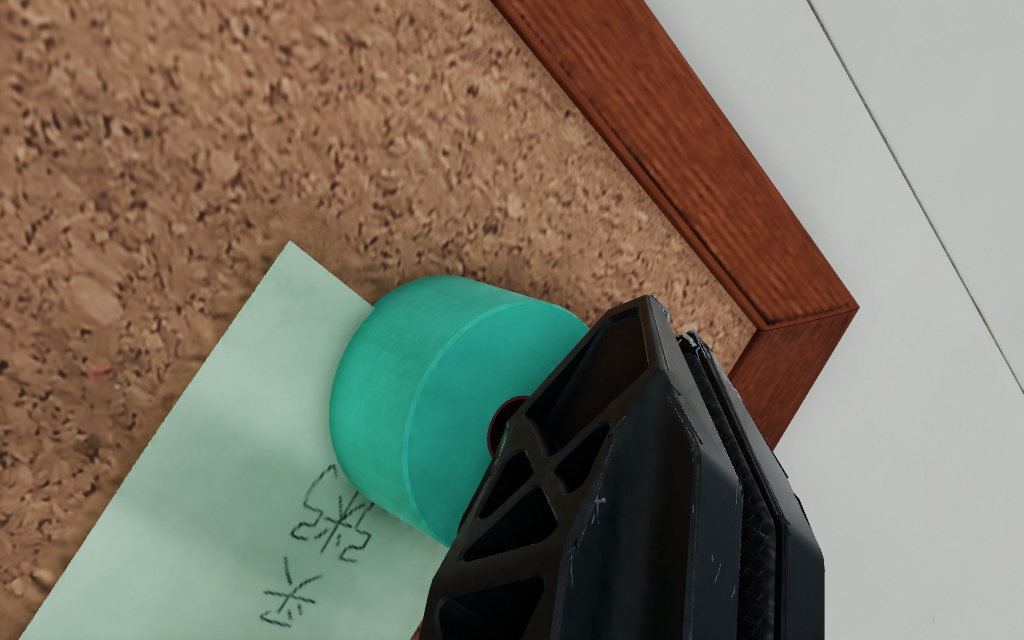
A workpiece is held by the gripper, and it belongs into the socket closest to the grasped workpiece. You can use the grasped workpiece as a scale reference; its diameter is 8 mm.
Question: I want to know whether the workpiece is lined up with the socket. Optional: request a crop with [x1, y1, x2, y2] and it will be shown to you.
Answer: [370, 160, 760, 550]
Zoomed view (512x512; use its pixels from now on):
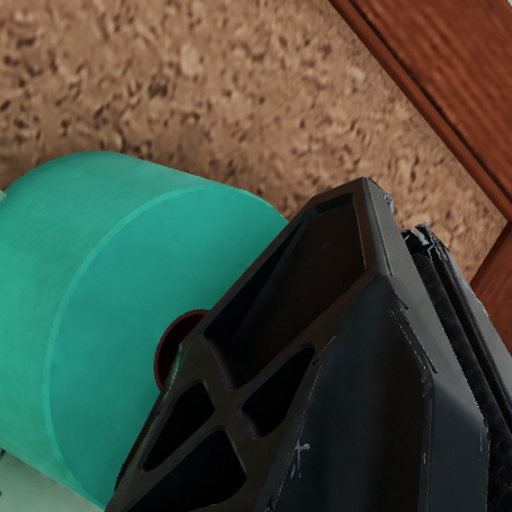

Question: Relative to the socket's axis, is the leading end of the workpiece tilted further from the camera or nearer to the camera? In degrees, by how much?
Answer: further, 9.9°

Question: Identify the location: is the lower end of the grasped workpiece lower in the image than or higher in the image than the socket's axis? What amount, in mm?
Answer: higher, 10 mm

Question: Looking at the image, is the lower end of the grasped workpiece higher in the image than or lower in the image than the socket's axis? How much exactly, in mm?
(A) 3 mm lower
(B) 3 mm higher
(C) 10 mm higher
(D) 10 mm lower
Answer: C

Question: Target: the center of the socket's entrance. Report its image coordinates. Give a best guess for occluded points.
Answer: [193, 356]

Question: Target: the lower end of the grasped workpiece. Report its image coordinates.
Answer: [237, 264]

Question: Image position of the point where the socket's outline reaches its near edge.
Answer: [161, 345]

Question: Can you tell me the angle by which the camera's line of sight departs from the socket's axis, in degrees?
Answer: 42.3°

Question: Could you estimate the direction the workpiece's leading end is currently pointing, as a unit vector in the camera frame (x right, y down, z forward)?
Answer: [-0.48, -0.15, 0.86]

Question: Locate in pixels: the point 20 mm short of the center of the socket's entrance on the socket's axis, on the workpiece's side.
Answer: [333, 419]

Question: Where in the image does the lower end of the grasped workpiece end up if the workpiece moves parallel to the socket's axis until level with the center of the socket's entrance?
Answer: [214, 256]

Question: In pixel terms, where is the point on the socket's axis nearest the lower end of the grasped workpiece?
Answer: [214, 366]
